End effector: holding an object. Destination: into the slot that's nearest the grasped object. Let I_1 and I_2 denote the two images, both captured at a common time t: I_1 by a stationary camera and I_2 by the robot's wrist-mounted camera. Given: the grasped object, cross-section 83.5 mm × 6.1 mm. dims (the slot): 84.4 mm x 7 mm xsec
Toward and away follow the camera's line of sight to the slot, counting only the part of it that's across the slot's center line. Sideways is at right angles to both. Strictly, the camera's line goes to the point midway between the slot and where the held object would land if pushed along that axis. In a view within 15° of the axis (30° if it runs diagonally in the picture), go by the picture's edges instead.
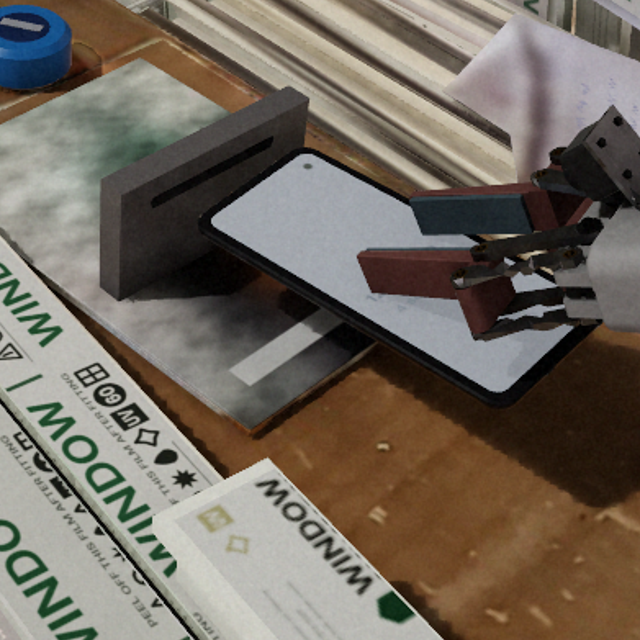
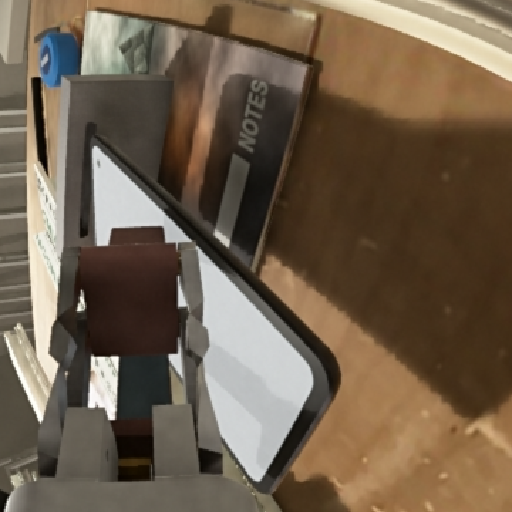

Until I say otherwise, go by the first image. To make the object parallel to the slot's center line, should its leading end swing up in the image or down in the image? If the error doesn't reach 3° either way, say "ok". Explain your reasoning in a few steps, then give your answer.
Leading end at (247, 184)
50 mm back along its center line: (324, 228)
If it were straight, that would be at (320, 234)
The difference has a component of 7.4 px up in the image
At about 2.1 px/mm, that's 7.4 / 2.1 = 3.5 mm
Its tail end leans asin(3.5 / 50) = 4° that way, so its leading end points down in the image
So: Up
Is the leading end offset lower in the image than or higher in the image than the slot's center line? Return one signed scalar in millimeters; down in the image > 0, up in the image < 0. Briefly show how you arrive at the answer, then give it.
Leading end at (247, 184), slot at (214, 171)
Gap along the axis ≈ 20.7 mm
Pushed straight in, it lands at (218, 165)
Its miss has a component of 7.8 px up in the image
Scale that way ≈ 2.0 px/mm
Offset = 7.8 / 2.0 = 3.9 mm
So: -3.9
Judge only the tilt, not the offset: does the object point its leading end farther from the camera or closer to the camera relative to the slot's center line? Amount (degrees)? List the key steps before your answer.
If it were straight, the object would be seen about 57° from end-on
It's seen about 58° from end-on
Its tail end leans 58 - 57 = 1° farther from the camera, so its leading end points closer to the camera
So: Closer, 1°
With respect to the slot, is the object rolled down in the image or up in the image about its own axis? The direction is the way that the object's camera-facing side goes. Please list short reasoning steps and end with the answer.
Across its leading end, its midline runs from (198, 219) to (294, 151)
Matched to the slot, that would run from (198, 214) to (294, 156)
So it's rolled about 5° down in the image
So: Down
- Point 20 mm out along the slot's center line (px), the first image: (241, 190)
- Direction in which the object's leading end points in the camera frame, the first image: [-0.72, -0.45, 0.53]
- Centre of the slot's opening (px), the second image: (86, 183)
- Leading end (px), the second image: (95, 195)
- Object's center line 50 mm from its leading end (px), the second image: (129, 237)
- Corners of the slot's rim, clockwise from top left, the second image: (86, 122), (96, 121), (88, 236), (78, 238)
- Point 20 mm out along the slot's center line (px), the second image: (98, 198)
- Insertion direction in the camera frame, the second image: [-0.49, -0.62, 0.62]
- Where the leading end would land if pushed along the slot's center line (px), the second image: (83, 180)
